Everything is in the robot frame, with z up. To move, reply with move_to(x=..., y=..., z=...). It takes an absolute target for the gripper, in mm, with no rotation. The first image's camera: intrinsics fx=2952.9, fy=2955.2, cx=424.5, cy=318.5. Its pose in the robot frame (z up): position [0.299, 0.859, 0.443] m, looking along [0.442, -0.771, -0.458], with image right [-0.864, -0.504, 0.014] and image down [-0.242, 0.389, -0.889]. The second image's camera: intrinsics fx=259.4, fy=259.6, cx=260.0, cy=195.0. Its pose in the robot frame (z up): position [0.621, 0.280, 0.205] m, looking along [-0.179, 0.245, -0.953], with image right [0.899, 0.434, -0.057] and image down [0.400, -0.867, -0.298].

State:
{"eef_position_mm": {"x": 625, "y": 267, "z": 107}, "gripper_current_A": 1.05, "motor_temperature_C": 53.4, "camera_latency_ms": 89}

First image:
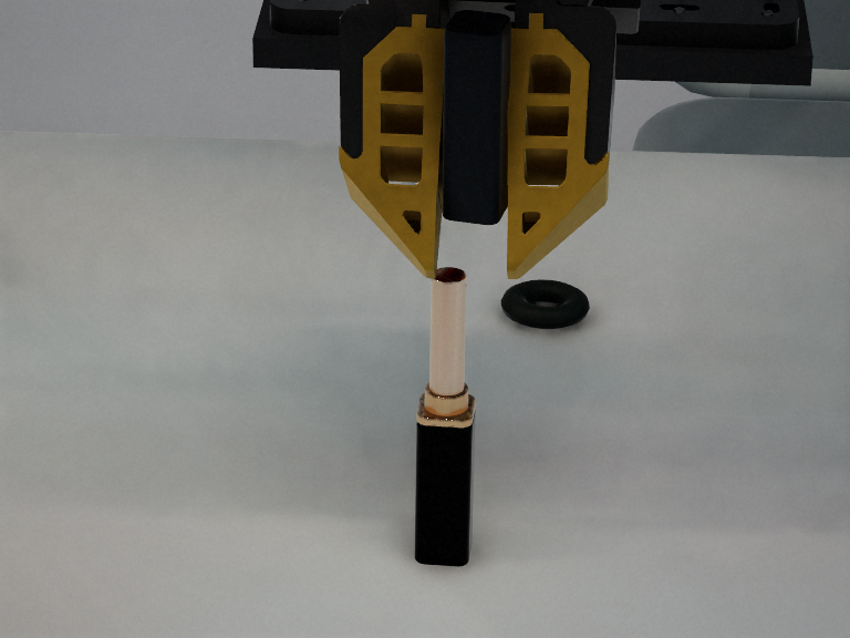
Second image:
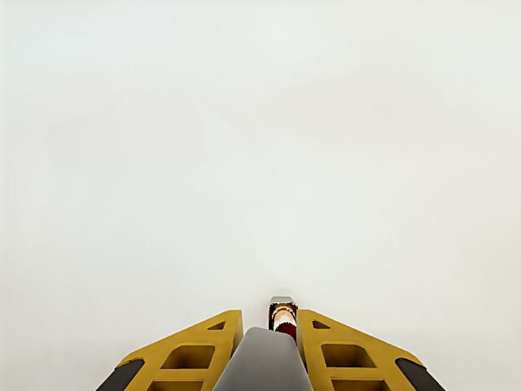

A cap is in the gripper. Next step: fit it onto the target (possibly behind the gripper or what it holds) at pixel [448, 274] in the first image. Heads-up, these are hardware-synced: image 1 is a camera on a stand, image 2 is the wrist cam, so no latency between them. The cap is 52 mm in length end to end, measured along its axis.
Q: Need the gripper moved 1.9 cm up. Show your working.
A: Now at {"x": 625, "y": 267, "z": 107}
Move by {"x": 0, "y": 0, "z": 19}
x: 625 + 0 = 625
y: 267 + 0 = 267
z: 107 + 19 = 126
Answer: move_to(x=625, y=267, z=126)

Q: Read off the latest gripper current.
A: 1.05 A
